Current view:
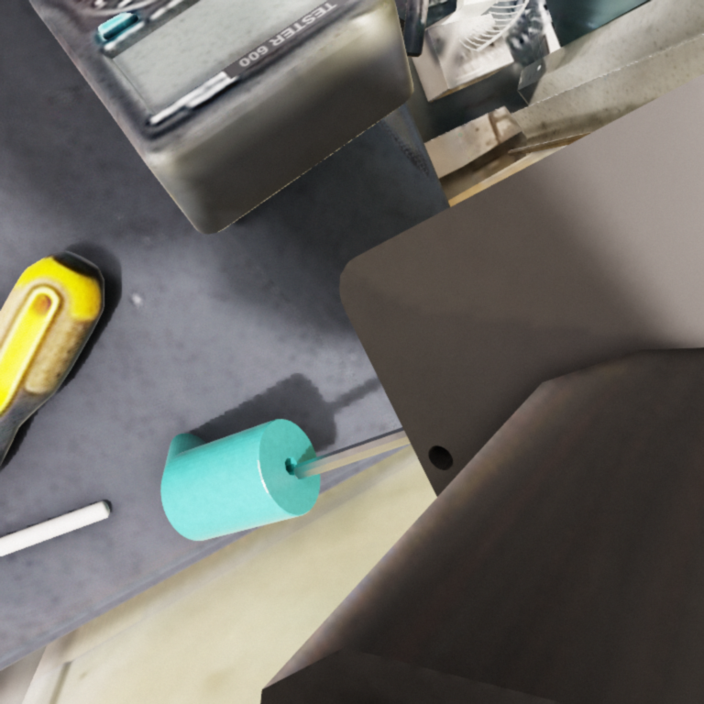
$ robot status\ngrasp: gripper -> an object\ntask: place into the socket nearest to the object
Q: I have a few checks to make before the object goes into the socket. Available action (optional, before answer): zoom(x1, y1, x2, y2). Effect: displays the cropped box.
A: zoom(250, 410, 360, 520)
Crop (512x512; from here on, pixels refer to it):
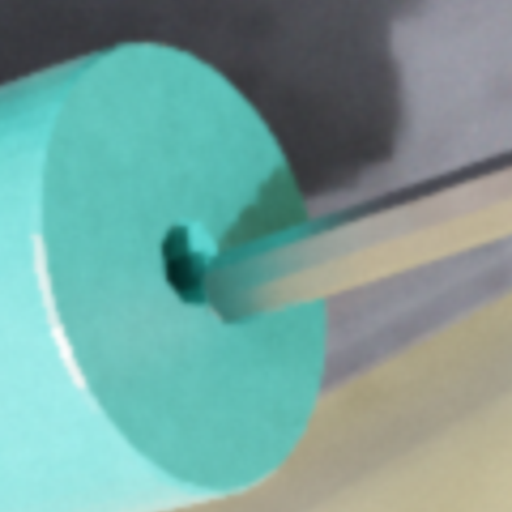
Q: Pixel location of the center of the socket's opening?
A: [191, 261]
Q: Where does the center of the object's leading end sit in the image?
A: [217, 293]
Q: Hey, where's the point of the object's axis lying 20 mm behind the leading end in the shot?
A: [458, 209]
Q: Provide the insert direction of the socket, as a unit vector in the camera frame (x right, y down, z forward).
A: [-0.83, 0.32, 0.46]
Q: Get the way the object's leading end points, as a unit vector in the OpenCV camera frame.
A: [-0.83, 0.36, 0.42]
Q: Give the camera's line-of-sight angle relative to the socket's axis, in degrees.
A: 54 deg
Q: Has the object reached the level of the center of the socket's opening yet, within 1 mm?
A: Yes
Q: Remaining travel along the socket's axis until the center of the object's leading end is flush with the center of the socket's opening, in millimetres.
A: 0.1 mm
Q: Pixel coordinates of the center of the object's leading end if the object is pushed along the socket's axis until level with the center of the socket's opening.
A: [215, 293]
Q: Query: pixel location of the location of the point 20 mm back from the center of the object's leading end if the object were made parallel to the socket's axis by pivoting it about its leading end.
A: [455, 223]
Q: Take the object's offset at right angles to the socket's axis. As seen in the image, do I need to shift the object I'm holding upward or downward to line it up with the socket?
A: upward
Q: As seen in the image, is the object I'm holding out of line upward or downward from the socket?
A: downward
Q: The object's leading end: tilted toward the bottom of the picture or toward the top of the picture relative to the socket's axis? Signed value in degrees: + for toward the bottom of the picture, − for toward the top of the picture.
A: 2
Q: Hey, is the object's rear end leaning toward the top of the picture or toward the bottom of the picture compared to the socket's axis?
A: Up
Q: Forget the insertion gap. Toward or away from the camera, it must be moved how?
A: Toward the camera
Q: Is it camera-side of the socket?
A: No.
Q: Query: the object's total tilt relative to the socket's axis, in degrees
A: 3 deg
